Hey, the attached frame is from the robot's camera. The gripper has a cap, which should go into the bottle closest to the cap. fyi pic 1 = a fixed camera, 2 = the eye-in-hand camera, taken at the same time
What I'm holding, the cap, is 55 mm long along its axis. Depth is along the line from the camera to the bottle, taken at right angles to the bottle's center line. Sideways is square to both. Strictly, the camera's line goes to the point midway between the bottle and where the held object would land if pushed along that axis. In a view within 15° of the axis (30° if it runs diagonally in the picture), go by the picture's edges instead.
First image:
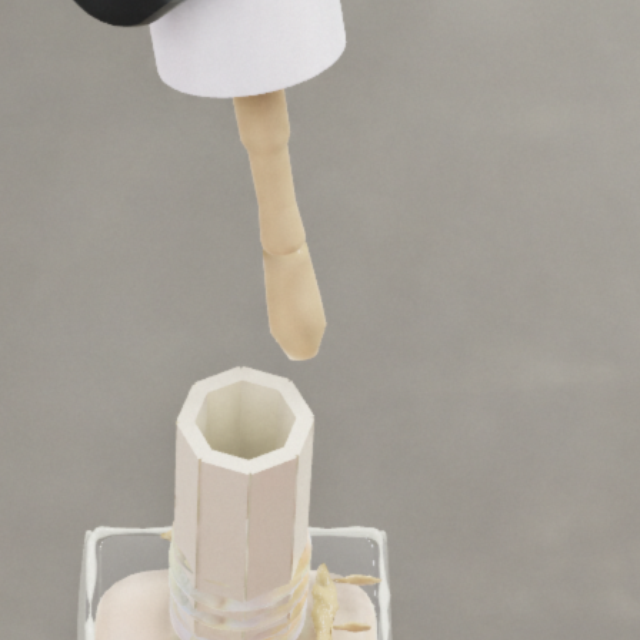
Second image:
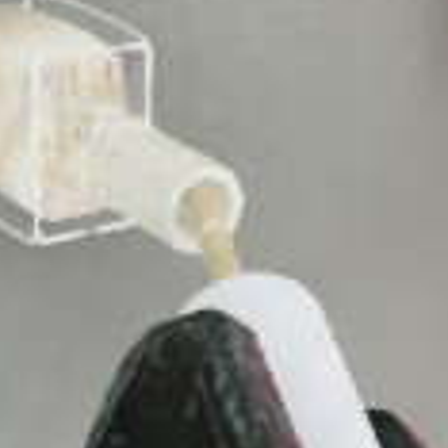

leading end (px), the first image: (302, 354)
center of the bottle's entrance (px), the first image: (245, 419)
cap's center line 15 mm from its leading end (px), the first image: (275, 191)
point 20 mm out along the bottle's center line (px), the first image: (251, 262)
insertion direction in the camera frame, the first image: [0.00, 0.63, 0.77]
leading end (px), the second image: (198, 189)
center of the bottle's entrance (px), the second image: (204, 210)
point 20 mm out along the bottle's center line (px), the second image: (309, 273)
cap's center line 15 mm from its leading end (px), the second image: (223, 265)
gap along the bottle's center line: 4 mm
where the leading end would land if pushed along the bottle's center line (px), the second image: (179, 178)
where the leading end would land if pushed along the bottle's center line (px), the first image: (301, 385)
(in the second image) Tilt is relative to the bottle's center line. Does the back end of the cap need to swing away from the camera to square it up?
Yes
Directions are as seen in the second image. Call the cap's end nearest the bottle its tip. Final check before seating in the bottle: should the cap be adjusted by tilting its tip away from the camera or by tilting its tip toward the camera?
It should be adjusted by tilting its tip 13° toward the camera.
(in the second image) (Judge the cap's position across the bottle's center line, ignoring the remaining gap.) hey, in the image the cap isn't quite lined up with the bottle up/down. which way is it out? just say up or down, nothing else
up
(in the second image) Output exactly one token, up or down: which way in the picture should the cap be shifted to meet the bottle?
down
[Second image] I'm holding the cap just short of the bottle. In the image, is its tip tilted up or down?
Up
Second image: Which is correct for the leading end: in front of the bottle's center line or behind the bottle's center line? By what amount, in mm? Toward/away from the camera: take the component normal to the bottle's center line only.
6 mm in front
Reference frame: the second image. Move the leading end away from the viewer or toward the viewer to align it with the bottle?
away
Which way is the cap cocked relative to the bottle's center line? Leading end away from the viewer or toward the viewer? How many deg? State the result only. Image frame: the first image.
22° toward
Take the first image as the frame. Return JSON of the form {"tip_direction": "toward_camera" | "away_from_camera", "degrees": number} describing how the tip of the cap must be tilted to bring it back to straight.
{"tip_direction": "away_from_camera", "degrees": 22}
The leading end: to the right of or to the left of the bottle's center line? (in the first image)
right
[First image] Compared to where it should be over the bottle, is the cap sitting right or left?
right
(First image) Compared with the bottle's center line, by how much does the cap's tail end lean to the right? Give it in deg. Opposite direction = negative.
-11
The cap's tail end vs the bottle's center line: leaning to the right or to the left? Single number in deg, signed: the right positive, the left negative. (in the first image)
-11
